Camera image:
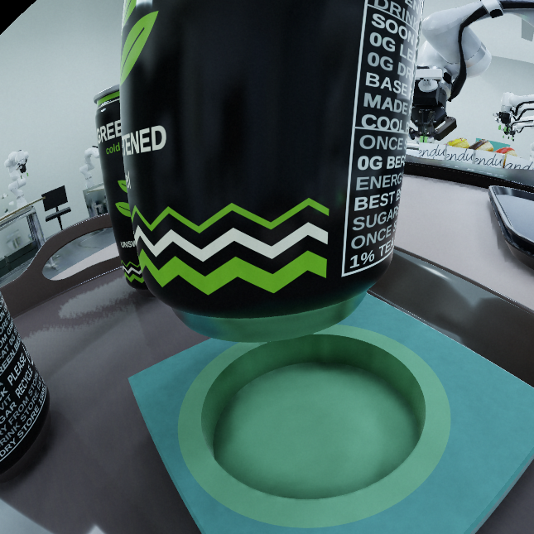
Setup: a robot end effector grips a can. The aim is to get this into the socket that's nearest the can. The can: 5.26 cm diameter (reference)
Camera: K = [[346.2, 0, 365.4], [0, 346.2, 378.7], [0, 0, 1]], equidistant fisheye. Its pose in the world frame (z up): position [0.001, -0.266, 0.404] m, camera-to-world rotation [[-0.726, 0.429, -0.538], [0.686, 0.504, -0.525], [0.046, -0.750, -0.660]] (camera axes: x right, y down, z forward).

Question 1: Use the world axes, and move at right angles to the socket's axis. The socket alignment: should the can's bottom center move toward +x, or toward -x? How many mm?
0 mm
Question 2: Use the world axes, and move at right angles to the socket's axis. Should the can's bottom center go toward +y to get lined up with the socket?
Yes
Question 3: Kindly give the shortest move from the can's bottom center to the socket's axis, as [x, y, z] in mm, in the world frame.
[-0.5, 13.8, 0.0]
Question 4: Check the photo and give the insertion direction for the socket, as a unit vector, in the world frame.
[0.00, 0.00, -1.00]
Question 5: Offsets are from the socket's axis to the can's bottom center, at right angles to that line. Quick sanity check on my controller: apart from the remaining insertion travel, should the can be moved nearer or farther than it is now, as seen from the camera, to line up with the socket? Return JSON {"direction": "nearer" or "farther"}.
{"direction": "nearer"}
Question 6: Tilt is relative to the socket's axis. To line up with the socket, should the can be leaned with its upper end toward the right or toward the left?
Its upper end should be leaned toward the left.
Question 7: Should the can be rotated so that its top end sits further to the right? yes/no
no
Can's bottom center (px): (268, 288)
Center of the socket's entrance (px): (311, 398)
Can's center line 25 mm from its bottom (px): (265, 177)
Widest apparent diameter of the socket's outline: 225 px
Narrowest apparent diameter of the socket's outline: 164 px
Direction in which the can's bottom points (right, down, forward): [-0.09, 0.75, 0.65]
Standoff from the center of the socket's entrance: 24 mm
